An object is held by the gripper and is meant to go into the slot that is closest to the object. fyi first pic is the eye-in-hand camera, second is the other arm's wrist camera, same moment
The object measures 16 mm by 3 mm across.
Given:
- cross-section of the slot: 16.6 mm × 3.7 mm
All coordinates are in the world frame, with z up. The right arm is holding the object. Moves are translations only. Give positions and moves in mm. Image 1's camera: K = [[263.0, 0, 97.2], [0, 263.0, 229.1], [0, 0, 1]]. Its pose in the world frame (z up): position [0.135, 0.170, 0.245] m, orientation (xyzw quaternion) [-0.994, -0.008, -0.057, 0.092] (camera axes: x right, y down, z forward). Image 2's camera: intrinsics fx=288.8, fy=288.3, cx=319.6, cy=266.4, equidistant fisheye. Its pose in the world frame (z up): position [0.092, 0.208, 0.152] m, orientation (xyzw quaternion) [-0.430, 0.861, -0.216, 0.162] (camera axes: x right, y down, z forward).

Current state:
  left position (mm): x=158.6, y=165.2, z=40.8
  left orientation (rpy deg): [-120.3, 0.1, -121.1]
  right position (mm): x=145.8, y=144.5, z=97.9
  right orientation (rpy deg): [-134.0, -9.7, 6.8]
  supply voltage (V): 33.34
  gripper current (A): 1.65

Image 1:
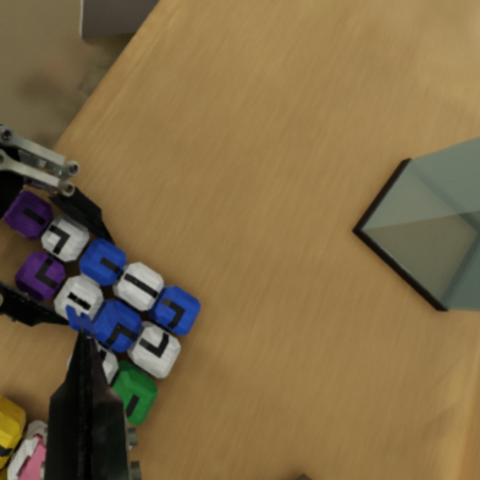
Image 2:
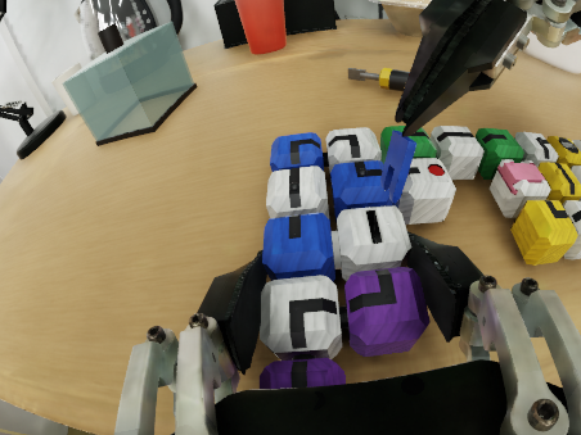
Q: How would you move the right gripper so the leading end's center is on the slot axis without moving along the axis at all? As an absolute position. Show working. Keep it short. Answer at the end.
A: Now at x=145.8, y=144.5, z=97.9
Move by x=2.3, y=3.5, z=0.0
x: 145.8 + 2.3 = 148.1
y: 144.5 + 3.5 = 148.0
z: 97.9 + 0.0 = 97.9
So: x=148.1, y=148.0, z=97.9
